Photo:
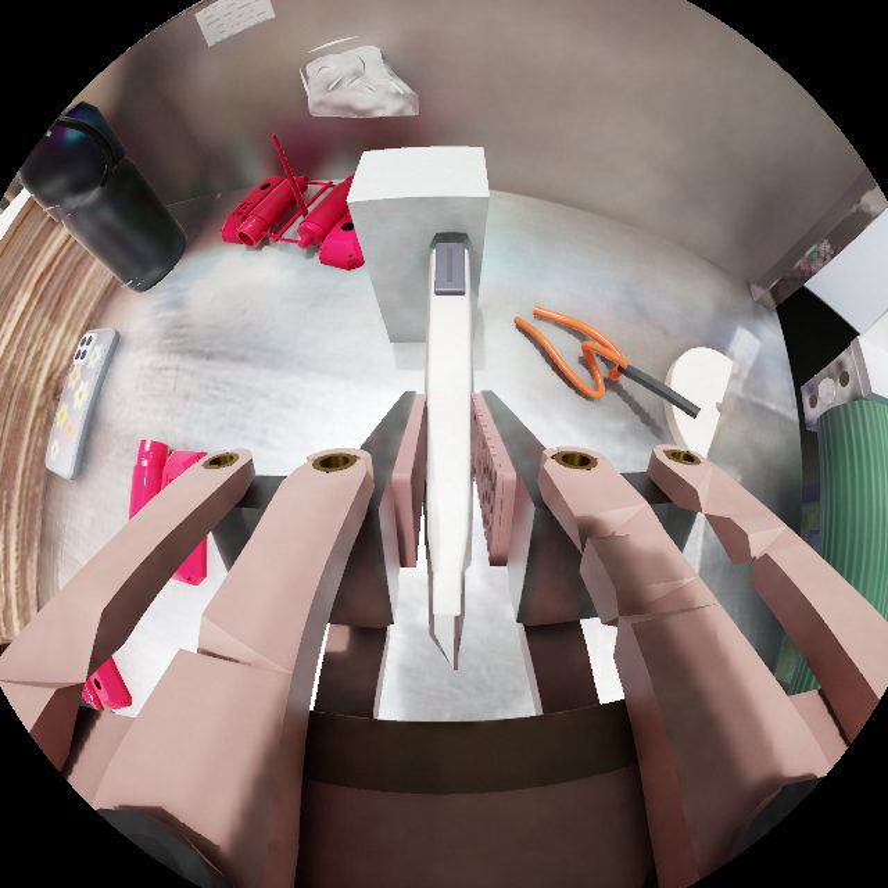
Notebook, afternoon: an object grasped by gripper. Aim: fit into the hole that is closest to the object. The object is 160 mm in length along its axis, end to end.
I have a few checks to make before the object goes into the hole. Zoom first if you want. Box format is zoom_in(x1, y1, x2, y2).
zoom_in(370, 170, 550, 350)
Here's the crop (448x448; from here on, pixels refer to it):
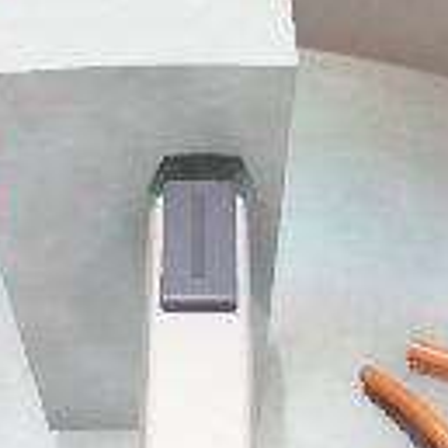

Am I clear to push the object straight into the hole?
Yes. It's lined up and straight, so guide it straight in.

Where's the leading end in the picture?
x=197, y=196

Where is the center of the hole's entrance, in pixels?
x=201, y=177

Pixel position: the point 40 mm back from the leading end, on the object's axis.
x=196, y=381

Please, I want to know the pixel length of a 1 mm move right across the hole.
5.8

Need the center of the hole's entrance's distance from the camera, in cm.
16.0 cm

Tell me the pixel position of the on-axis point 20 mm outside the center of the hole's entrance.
x=200, y=259

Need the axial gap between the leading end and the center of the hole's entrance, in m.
0.0048 m

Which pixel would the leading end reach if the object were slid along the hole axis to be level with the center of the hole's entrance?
x=198, y=178
